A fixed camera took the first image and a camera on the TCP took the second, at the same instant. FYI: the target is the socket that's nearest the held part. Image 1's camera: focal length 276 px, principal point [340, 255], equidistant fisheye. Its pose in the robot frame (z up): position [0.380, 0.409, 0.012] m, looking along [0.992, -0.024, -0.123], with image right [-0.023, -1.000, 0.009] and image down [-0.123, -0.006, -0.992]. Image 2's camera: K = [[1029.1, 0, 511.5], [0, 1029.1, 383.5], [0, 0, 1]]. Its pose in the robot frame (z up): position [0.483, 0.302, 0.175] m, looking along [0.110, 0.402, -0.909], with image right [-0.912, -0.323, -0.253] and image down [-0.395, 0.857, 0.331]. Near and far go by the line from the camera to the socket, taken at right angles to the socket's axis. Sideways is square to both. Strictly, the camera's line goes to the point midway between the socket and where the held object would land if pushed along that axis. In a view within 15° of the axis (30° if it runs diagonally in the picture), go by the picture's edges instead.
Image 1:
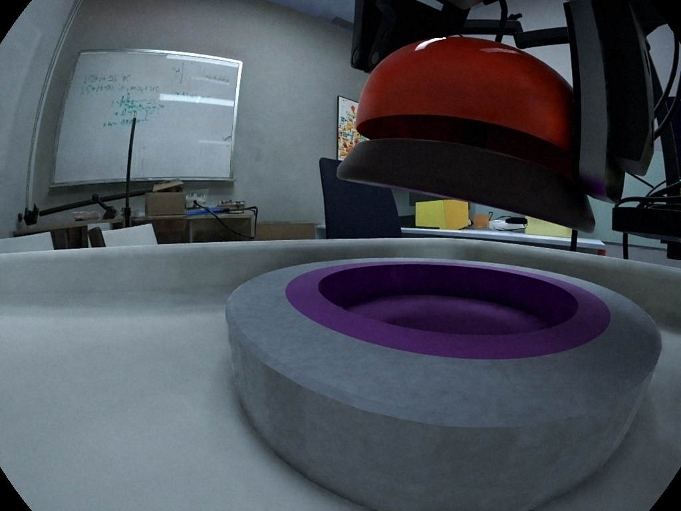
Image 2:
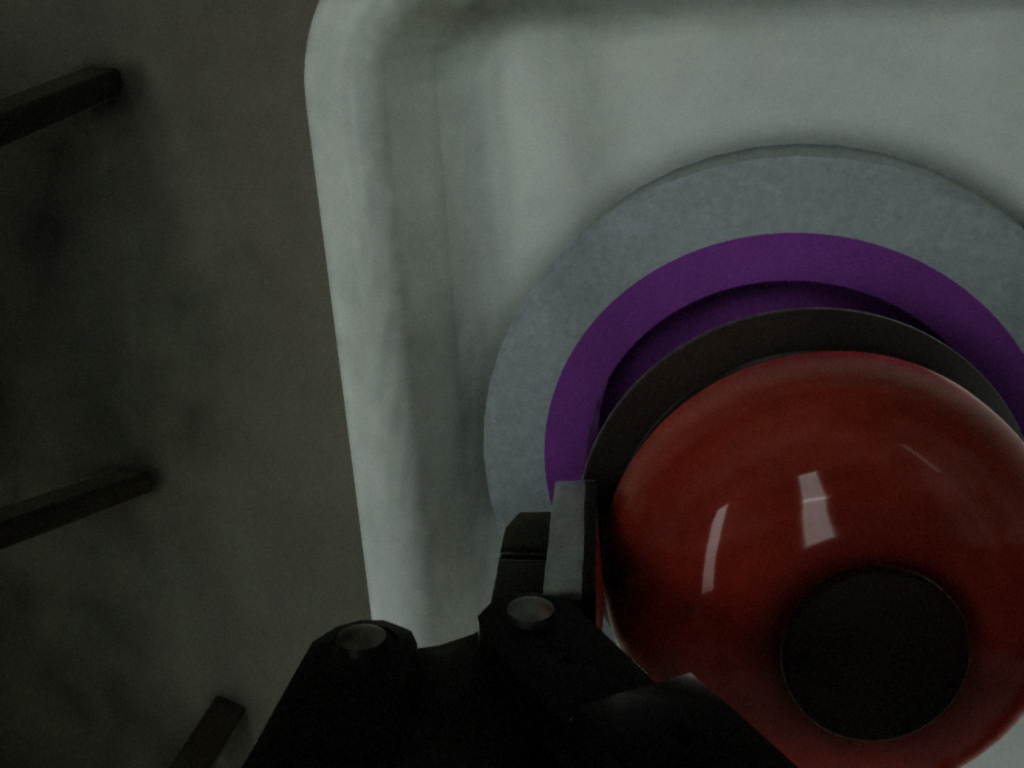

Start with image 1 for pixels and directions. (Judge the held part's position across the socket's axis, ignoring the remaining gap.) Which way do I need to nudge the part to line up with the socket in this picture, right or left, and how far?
Left, 3 mm
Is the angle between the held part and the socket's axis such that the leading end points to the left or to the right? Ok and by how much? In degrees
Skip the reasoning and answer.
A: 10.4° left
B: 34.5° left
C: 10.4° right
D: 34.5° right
A
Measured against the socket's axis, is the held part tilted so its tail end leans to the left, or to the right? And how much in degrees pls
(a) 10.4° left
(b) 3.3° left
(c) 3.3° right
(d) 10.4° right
d
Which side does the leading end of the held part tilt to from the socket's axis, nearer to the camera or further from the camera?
Further
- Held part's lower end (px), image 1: [463, 203]
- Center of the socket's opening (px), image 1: [447, 284]
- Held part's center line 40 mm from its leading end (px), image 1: [479, 69]
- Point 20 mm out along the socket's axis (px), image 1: [451, 212]
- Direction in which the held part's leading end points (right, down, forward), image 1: [-0.14, 0.95, 0.27]
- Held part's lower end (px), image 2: [797, 519]
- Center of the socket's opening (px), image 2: [783, 475]
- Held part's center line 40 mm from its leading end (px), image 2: [860, 647]
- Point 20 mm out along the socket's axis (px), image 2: [782, 524]
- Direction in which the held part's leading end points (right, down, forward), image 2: [0.07, -0.27, 0.96]
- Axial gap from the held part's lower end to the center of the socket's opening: 23 mm
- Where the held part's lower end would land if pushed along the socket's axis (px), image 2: [797, 463]
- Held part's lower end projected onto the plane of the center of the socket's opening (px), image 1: [459, 284]
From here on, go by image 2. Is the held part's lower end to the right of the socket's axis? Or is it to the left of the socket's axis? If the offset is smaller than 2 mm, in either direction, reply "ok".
Right
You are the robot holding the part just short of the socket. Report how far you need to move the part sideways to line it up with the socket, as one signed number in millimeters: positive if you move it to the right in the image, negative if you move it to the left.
-2 mm
